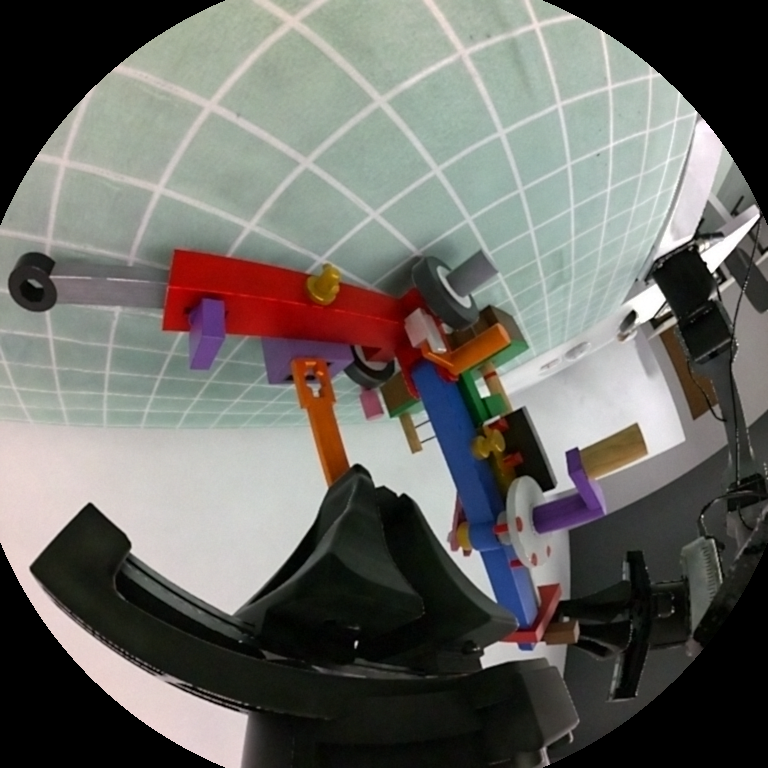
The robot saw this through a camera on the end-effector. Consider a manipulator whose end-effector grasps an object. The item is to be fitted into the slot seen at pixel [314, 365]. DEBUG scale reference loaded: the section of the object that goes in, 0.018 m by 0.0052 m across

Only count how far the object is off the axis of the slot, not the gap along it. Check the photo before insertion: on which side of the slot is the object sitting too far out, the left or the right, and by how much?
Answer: The left, 2.7 mm

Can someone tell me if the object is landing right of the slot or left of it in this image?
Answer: It's landing left of it.

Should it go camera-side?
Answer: No.
